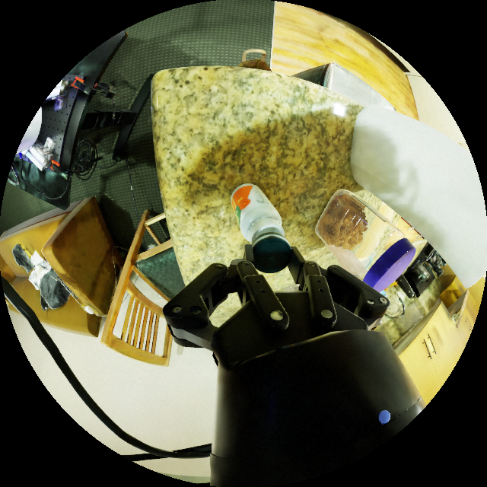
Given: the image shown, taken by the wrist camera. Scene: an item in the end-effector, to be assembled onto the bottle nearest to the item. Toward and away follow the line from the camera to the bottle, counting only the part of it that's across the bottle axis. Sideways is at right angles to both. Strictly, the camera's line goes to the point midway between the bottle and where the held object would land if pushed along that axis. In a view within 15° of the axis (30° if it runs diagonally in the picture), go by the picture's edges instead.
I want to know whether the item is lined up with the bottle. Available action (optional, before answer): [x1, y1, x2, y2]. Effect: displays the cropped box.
[200, 200, 300, 300]
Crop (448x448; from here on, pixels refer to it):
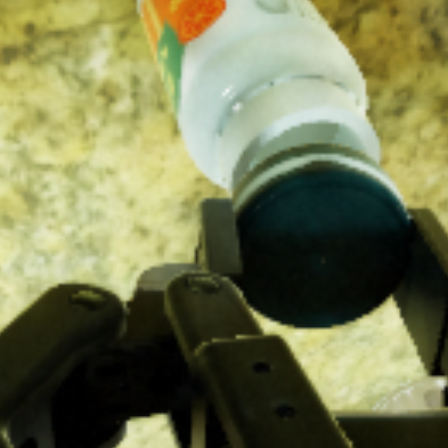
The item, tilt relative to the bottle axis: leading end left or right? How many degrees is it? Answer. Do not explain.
6° right
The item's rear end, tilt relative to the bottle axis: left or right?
left
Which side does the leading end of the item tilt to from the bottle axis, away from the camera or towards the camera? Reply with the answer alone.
away
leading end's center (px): (313, 223)
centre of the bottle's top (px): (307, 174)
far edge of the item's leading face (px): (342, 288)
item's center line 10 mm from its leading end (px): (319, 247)
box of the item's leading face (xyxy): [224, 142, 401, 294]
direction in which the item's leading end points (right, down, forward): [0.01, -0.50, 0.87]
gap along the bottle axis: 16 mm
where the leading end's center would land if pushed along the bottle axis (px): (293, 179)
